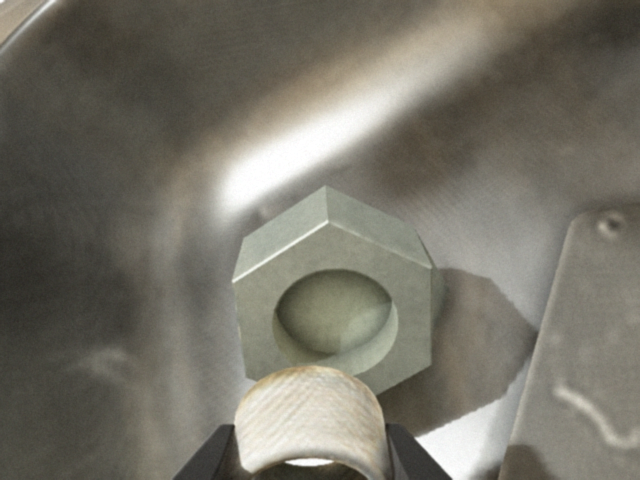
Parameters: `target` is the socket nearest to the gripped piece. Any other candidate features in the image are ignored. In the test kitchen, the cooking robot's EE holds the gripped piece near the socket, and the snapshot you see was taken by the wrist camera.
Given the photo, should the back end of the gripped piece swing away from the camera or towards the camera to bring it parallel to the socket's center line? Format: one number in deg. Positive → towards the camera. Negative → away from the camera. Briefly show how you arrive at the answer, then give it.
Leading end at (309, 422)
10 mm back along its center line: (309, 462)
If it were straight, that would be at (309, 458)
The difference has a component of 3.7 px away from the camera
At about 4.25 px/mm, that's 3.7 / 4.25 = 0.9 mm
Its back end leans asin(0.9 / 10) = 5° that way, so its leading end points towards the camera
So: +5
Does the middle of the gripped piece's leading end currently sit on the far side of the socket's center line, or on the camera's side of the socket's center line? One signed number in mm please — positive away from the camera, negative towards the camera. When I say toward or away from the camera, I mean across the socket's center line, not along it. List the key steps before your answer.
Leading end at (309, 422), socket at (335, 325)
Gap along the axis ≈ 35.8 mm
Pushed straight in, it lands at (309, 328)
Its miss has a component of 2.3 px away from the camera
Scale that way ≈ 3.39 px/mm
Offset = 2.3 / 3.39 = 0.7 mm
So: +0.7
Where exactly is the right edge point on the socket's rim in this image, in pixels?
(398, 323)
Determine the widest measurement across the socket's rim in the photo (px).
126 px
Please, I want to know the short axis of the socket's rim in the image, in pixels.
109 px
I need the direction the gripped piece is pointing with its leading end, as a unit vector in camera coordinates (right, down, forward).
[-0.02, -0.46, 0.89]
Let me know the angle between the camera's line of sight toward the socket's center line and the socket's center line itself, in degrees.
31 degrees
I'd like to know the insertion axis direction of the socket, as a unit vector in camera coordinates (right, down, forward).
[-0.01, -0.38, 0.93]
